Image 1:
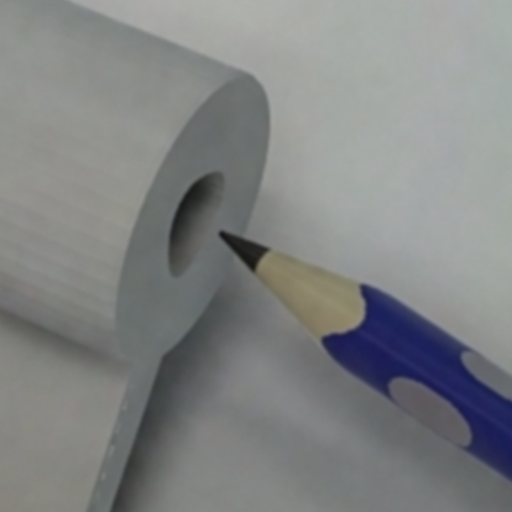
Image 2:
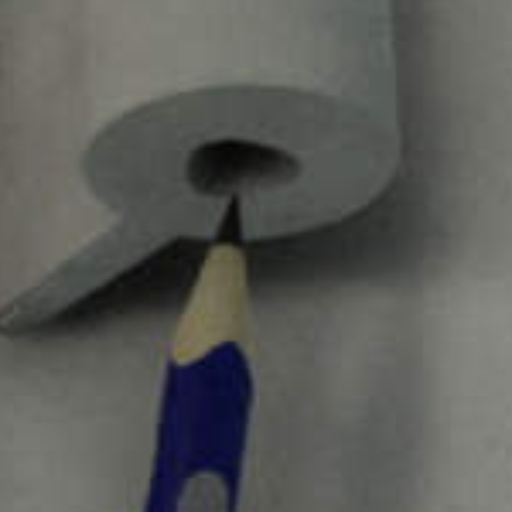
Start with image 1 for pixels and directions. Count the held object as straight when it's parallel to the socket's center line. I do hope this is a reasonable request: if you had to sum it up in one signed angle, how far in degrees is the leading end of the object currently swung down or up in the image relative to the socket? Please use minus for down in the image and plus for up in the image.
+10.2°
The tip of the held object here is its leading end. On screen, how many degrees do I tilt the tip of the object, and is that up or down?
10.2°, down
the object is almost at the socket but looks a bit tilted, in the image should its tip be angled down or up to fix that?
its tip should be angled down.
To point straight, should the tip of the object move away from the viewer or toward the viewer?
toward
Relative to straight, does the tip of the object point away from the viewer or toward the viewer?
away
